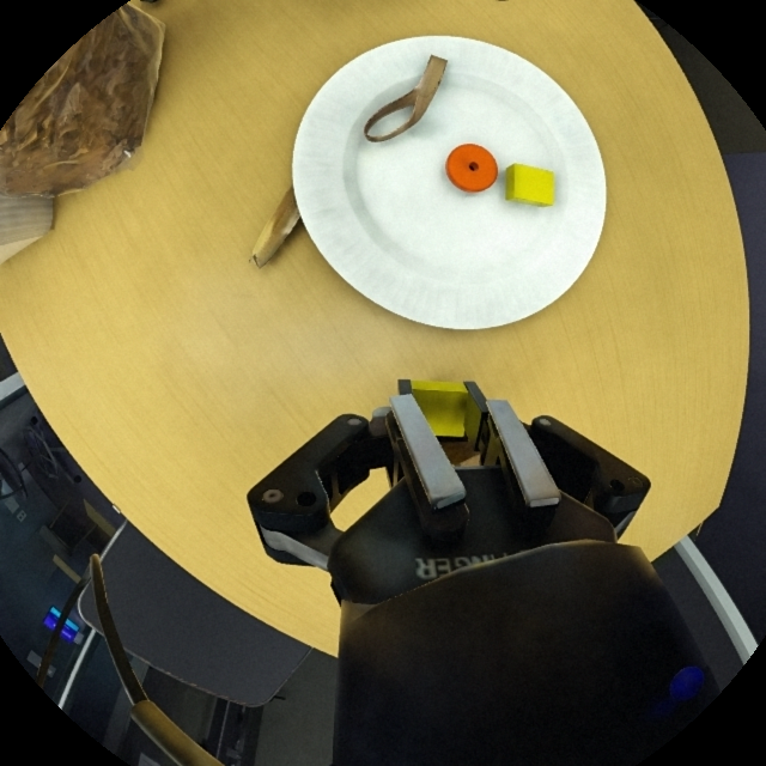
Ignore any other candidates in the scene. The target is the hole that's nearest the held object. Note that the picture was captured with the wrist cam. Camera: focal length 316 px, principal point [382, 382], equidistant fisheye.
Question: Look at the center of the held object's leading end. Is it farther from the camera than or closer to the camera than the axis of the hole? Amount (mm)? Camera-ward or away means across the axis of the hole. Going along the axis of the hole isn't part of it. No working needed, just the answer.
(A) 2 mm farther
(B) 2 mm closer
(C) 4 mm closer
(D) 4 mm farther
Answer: C
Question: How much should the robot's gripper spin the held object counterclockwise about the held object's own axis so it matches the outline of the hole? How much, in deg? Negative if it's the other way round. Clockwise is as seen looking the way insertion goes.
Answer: 6.1
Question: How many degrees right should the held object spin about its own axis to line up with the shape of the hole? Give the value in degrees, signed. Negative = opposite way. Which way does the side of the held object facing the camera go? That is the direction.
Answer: 6.1
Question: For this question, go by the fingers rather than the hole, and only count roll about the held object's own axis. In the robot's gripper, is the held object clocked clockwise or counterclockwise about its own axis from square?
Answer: clockwise
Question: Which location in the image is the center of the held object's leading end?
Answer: [434, 430]
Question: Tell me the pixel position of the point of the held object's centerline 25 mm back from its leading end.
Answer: [438, 389]
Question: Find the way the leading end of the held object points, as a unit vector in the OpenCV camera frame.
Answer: [-0.02, 0.92, 0.39]
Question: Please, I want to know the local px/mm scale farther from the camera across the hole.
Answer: 0.9
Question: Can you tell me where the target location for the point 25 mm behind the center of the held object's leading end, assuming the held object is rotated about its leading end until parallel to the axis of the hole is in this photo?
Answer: [438, 389]
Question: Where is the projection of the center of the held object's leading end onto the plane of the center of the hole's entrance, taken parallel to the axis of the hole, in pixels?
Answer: [433, 438]
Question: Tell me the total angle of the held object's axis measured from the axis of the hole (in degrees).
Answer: 0.8°
